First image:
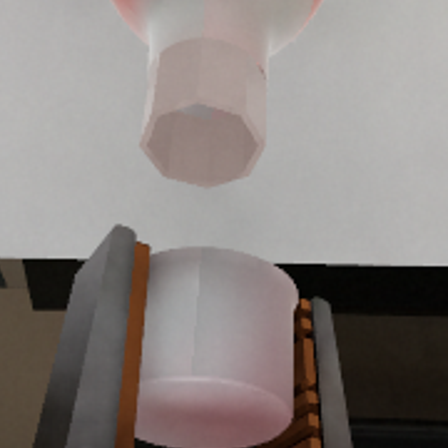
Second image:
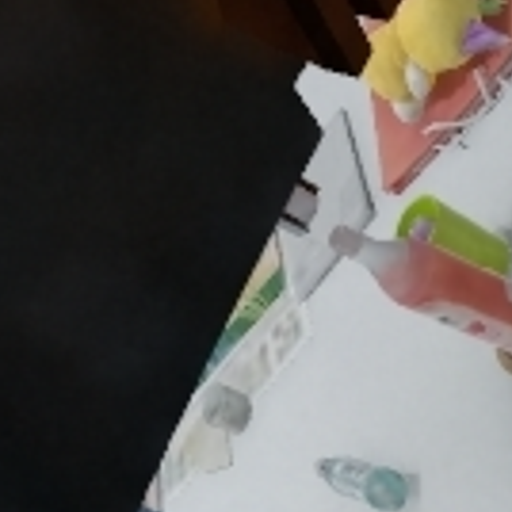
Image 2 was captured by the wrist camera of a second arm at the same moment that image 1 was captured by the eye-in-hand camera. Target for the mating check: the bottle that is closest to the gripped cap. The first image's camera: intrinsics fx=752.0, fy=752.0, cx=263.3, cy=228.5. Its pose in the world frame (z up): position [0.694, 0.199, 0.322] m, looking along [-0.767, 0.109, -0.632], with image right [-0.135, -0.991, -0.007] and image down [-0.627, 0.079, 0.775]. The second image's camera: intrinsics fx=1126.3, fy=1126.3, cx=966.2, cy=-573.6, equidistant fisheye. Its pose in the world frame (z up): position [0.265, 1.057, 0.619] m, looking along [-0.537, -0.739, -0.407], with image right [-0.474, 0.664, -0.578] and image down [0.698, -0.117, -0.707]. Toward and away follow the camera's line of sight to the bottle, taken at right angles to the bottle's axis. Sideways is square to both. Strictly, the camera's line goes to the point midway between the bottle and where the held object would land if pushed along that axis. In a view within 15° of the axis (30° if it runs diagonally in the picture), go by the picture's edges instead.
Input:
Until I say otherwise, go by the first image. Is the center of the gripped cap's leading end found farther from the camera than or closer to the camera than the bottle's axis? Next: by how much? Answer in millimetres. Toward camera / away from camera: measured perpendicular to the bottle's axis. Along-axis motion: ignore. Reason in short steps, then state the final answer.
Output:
The first image: leading end at (208, 297), bottle at (202, 145)
The second image: leading end at (307, 211), bottle at (336, 235)
Let g be the gap along the axis, d the offset away from the first image's camera, and s the offset to the right in the first image
s ≈ 3.1 mm
In the first image it looks 26.2 mm out along the axis: 0.7 g + 0.71 d - 0.01 s = 26.2
In the second image it looks 27.1 mm out along the axis: 0.91 g - 0.24 d + 0.33 s = 27.1
Solving: g = 30.5 mm, d = 6.9 mm
Answer: farther, 6.9 mm
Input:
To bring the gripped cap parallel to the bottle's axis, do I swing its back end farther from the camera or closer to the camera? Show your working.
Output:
Leading end at (208, 297)
20 mm back along its center line: (200, 406)
If it were straight, that would be at (201, 402)
The difference has a component of 3.6 px farther from the camera
At about 2.83 px/mm, that's 3.6 / 2.83 = 1.3 mm
Its back end leans asin(1.3 / 20) = 4° that way, so its leading end points closer to the camera
Answer: closer
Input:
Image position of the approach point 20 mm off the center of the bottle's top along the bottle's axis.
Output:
(195, 225)
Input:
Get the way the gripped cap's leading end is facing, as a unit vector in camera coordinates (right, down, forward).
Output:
[0.02, -0.81, 0.58]
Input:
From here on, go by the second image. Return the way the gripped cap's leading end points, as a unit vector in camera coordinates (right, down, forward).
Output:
[0.54, 0.75, 0.39]
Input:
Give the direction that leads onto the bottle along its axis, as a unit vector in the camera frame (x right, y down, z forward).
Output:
[0.58, 0.71, 0.41]
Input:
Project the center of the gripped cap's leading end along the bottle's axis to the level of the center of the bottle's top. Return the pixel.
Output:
(340, 228)
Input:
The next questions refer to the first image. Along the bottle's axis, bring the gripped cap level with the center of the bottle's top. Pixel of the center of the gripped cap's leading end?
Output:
(216, 171)
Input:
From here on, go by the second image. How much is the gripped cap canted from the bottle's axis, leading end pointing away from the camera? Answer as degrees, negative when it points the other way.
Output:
2
